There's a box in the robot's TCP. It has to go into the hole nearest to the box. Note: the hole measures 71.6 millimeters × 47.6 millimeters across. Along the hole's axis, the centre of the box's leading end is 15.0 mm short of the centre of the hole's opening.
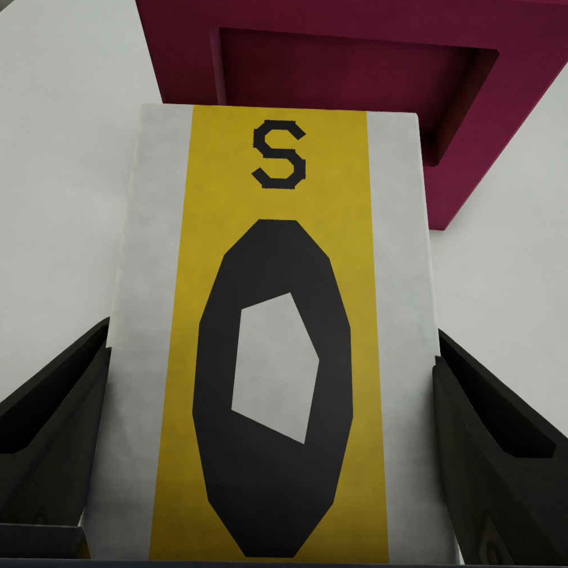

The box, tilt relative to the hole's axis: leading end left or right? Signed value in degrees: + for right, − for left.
-3

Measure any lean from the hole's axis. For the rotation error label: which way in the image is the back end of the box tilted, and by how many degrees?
Right, 3°

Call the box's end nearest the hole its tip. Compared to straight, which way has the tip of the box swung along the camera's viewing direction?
Toward the camera

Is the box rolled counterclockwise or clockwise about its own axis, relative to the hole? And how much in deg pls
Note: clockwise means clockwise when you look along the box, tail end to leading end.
0 degrees

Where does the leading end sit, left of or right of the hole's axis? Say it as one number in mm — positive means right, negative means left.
-17.1

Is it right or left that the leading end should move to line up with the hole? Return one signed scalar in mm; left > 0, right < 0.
-17.1

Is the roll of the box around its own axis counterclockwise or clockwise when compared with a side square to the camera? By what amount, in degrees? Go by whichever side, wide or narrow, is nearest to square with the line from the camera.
clockwise, 1 degree

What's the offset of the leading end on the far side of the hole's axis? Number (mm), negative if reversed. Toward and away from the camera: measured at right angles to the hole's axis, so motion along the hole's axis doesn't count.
4.4

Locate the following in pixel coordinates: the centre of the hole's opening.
[340, 107]

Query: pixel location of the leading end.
[277, 156]

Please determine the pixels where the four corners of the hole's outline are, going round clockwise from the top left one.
[208, 25], [502, 49], [436, 167], [223, 149]

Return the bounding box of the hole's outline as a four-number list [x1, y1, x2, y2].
[208, 25, 502, 167]

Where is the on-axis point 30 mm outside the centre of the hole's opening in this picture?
[337, 196]

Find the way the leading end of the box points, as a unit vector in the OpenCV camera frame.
[0.02, -0.94, 0.34]

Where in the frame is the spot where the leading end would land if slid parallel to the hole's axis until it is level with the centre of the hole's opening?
[281, 115]
